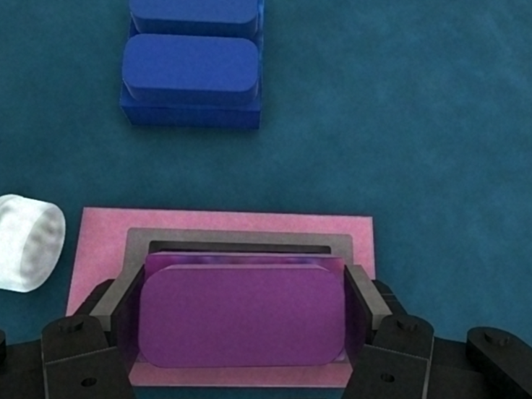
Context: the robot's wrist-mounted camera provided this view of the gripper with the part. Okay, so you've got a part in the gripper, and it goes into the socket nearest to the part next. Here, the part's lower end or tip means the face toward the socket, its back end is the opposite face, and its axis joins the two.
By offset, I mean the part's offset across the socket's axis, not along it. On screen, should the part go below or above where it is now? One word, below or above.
above

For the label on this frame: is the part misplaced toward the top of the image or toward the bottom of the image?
Bottom

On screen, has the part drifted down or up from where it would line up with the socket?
Down

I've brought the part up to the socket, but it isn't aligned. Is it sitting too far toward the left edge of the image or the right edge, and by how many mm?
The right edge, 2.5 mm

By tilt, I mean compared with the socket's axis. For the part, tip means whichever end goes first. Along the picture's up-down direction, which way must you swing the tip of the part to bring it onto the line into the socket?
Downward

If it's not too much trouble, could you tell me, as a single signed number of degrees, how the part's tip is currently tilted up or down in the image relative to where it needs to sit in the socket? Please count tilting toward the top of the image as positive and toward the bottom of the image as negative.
+9°

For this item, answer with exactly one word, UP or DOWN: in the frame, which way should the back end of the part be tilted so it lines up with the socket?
UP
